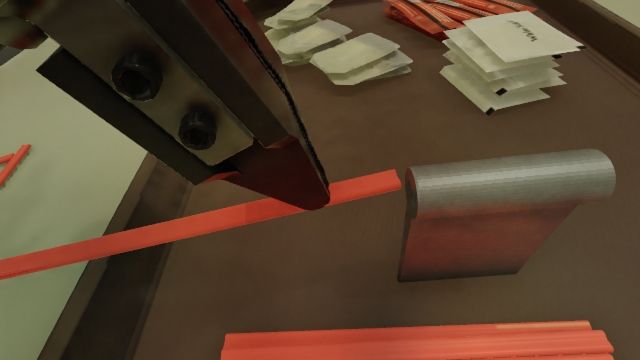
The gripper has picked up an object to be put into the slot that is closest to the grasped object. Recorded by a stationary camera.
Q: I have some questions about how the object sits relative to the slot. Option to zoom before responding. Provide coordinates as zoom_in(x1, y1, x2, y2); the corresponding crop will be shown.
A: zoom_in(300, 120, 430, 250)
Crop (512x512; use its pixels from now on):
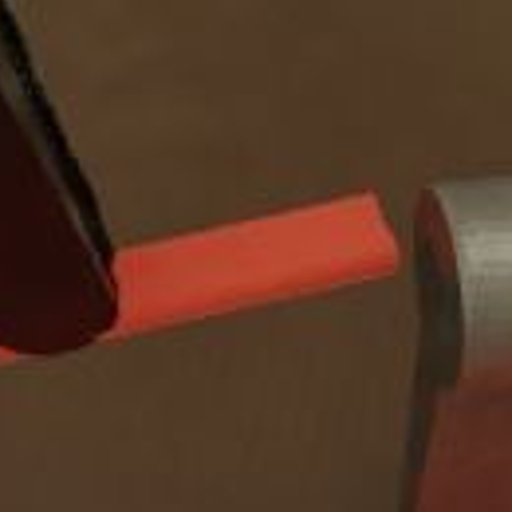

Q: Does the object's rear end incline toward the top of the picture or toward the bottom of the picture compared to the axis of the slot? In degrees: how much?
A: down, 7°

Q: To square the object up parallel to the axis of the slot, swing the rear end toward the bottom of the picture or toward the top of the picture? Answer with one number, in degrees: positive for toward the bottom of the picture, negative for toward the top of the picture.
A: -7

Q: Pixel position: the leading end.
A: (384, 232)

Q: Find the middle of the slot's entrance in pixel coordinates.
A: (436, 288)

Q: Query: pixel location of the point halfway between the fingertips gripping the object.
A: (98, 331)

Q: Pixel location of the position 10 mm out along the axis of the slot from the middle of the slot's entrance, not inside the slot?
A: (291, 302)

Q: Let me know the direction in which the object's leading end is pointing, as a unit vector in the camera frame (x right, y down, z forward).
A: [0.97, -0.22, -0.02]

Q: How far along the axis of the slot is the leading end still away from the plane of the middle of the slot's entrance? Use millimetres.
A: 3.0 mm

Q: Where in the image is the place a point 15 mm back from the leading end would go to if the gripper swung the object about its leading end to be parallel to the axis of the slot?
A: (170, 253)

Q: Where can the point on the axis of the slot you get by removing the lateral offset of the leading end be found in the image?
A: (392, 292)

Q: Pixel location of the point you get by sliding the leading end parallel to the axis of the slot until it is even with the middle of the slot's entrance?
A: (427, 227)
